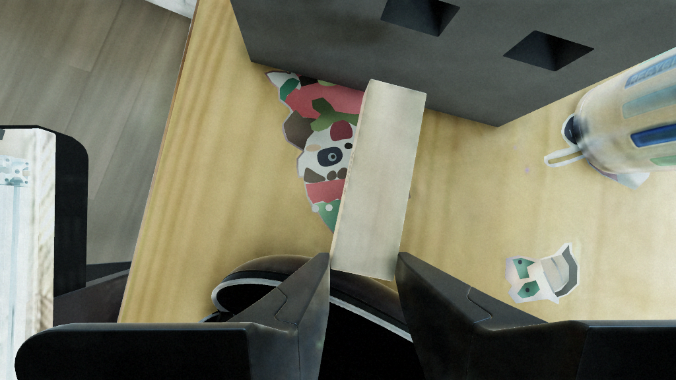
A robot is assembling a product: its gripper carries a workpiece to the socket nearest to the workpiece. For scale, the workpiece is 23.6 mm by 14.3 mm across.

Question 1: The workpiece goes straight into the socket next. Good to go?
No. Move the workpiece 3 mm right and 6 mm to the near side. Then guide it straight in.
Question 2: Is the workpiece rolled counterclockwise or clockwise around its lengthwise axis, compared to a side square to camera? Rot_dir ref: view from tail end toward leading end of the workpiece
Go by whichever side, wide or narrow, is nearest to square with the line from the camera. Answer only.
clockwise
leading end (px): (393, 93)
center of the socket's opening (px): (417, 13)
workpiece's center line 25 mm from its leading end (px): (382, 149)
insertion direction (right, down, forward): [0.21, -0.97, 0.11]
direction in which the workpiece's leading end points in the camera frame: [0.21, -0.97, 0.14]
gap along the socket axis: 33 mm
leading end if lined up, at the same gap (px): (403, 87)
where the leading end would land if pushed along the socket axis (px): (407, 23)
